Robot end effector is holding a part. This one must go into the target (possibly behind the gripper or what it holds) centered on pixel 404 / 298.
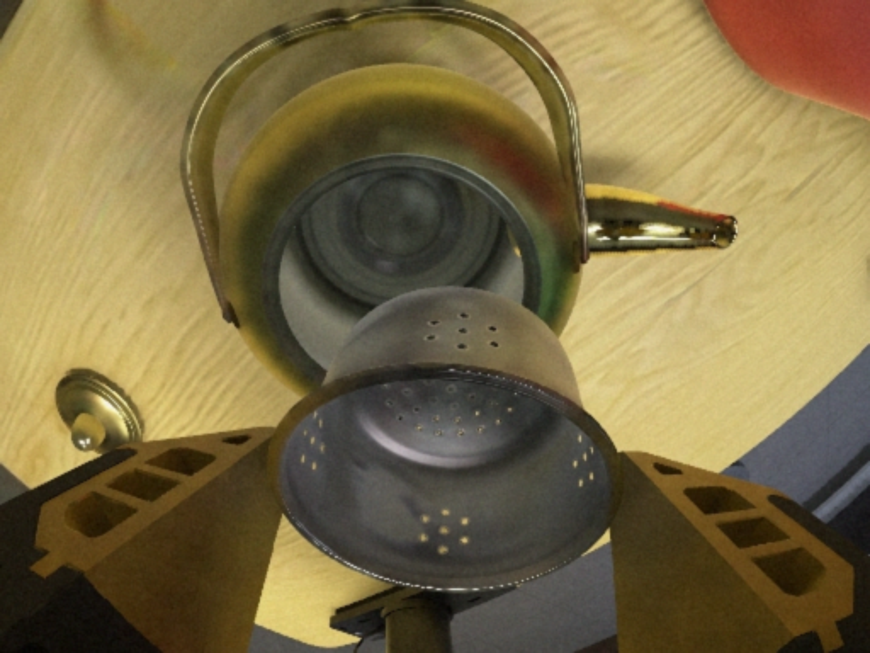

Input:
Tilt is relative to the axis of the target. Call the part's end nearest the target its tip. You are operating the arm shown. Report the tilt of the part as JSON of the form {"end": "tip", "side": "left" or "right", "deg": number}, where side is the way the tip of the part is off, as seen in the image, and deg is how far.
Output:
{"end": "tip", "side": "right", "deg": 9}
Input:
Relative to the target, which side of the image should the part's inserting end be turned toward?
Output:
Left
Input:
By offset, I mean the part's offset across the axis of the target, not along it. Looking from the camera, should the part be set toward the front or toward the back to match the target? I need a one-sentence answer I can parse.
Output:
It should be set toward the front.
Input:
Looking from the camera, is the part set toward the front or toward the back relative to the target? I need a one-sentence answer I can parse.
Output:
It is set toward the back.
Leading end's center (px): (452, 387)
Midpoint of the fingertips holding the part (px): (448, 462)
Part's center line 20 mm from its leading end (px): (449, 438)
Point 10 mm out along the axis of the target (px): (404, 315)
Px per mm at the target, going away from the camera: 3.2
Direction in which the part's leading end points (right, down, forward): [0.08, -0.49, 0.87]
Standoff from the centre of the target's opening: 14.1 mm
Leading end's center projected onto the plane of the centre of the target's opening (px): (447, 359)
